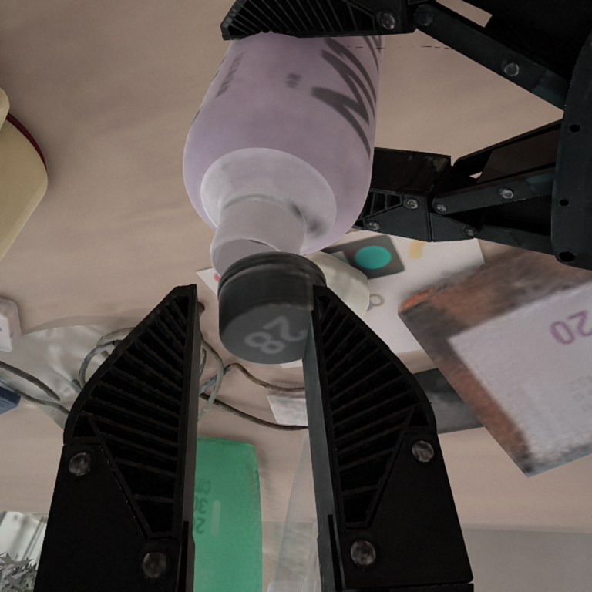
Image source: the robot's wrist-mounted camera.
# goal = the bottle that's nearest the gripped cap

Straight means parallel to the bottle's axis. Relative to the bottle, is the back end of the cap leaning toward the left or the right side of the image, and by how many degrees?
Toward the right side, 13 degrees
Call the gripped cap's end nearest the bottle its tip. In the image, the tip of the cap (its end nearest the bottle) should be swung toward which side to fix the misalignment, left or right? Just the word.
right
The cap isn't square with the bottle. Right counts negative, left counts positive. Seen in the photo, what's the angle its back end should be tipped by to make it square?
13°
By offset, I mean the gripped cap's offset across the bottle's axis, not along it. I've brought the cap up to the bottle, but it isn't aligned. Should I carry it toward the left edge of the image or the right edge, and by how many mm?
The left edge, 7.1 mm
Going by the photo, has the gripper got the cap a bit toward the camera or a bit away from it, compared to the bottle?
A bit away from the camera, 2.0 mm.
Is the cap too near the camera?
No
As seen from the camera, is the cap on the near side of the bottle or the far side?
far
